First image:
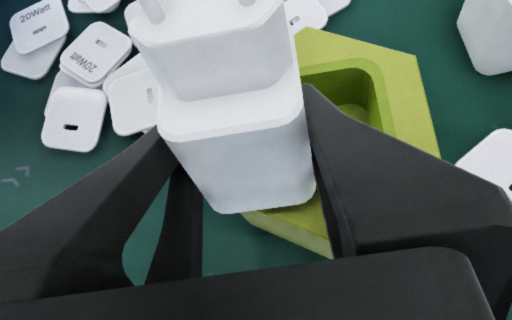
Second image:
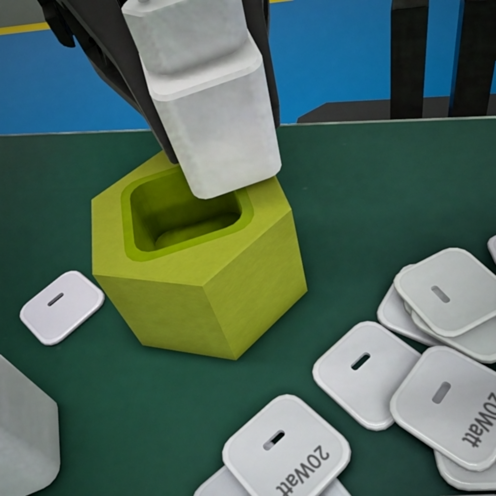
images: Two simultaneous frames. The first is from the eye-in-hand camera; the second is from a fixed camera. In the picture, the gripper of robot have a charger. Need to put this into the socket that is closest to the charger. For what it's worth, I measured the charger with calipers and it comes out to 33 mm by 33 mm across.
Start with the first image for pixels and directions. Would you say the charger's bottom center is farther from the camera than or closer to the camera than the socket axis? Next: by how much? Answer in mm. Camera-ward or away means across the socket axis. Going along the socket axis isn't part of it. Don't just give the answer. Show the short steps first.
The first image: bottom at [259, 161], socket at [320, 124]
The second image: bottom at [229, 157], socket at [183, 203]
Let g be the gap along the axis, d the offset away from the first image's camera, and s the offset to the right in the first image
s ≈ -22.2 mm
In the first image it looks -9.3 mm out along the axis: 0.41 g + 0.89 d + 0.17 s = -9.3
In the second image it looks 9.0 mm out along the axis: 0.78 g - 0.62 d - 0.03 s = 9.0
Solving: g = 4.2 mm, d = -8.1 mm
Answer: 8.1 mm closer

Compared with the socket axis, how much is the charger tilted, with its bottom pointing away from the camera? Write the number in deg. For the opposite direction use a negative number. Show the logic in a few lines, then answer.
If it were straight, the charger would be seen about 22° from end-on
It's seen about 30° from end-on
Its back end leans 30 - 22 = 8° farther from the camera, so its bottom points closer to the camera
Answer: -8

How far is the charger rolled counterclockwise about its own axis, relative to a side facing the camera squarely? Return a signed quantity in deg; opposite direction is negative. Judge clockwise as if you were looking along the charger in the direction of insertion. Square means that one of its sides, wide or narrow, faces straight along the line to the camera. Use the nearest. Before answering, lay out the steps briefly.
Across its bottom, its midline runs from [208, 169] to [311, 154]
Square to the camera, that would run from [210, 180] to [308, 143]
So it's rolled about 14° clockwise
Answer: -14
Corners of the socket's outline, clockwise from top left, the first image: [258, 83], [369, 64], [391, 170], [268, 187]
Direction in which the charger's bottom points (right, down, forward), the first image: [0.18, 0.47, 0.86]
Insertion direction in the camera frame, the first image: [0.19, 0.34, 0.92]
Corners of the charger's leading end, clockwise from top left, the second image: [177, 143], [258, 115], [286, 173], [195, 204]
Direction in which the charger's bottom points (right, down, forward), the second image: [0.18, 0.55, 0.82]
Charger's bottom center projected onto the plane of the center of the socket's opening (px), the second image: [231, 166]
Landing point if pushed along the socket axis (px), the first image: [261, 166]

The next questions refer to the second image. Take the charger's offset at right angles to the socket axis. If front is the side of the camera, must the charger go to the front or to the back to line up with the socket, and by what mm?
To the front, 11.0 mm.

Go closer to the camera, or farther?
Closer.
